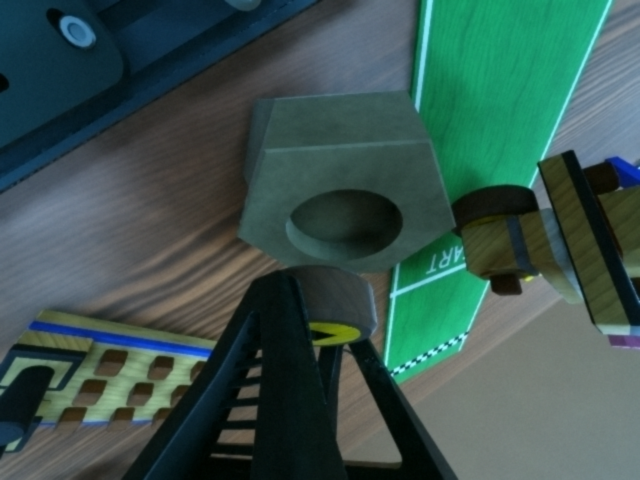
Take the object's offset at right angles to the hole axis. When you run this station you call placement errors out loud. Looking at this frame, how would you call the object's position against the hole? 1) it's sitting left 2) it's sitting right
1
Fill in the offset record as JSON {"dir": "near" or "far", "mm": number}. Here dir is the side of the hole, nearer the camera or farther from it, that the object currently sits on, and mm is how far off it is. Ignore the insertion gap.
{"dir": "far", "mm": 14}
